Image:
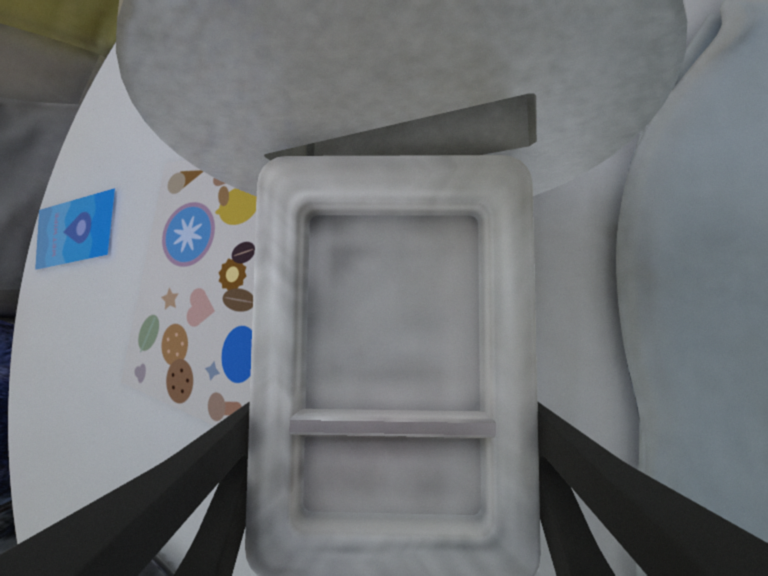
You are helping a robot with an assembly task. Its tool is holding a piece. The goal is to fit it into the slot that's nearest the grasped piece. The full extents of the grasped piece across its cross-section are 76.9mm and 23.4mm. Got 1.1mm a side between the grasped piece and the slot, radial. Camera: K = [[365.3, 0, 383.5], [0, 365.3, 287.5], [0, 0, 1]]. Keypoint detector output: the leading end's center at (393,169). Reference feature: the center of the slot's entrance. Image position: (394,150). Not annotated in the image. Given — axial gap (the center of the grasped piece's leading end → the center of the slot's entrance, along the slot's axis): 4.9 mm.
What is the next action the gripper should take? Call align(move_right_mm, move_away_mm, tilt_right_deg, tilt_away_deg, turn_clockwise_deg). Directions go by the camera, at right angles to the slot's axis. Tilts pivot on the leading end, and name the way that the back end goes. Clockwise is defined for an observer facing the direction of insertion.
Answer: align(0.3, -2.7, 0, -3, -21)
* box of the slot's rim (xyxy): [261, 91, 536, 185]
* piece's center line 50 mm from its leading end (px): (392,333)
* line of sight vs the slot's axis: 62.0°
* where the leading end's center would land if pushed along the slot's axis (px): (393,154)
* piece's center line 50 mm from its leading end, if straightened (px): (393,333)
